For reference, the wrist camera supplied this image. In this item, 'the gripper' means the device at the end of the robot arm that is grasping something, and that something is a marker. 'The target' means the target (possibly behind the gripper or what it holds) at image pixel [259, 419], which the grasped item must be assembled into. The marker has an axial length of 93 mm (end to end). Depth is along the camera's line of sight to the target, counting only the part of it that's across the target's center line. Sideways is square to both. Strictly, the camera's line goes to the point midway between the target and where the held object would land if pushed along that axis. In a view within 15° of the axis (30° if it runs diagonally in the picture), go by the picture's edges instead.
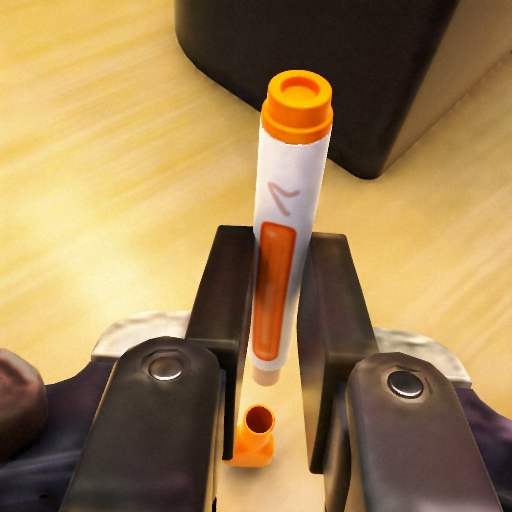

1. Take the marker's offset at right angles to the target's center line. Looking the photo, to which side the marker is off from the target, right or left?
Left

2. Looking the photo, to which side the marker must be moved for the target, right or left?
Right

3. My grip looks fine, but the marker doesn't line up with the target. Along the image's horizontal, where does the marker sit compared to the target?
To the left of it.

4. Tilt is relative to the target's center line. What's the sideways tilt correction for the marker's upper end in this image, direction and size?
Right, 5°

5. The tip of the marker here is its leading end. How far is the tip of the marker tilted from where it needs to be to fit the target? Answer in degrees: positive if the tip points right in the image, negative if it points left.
+5°

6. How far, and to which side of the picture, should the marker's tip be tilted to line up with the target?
5° to the left

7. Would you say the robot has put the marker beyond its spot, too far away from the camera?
No

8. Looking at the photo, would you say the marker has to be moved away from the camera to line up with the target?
Yes

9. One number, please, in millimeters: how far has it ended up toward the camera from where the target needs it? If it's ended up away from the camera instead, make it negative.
+2.2 mm

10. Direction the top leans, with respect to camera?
Away from the camera.
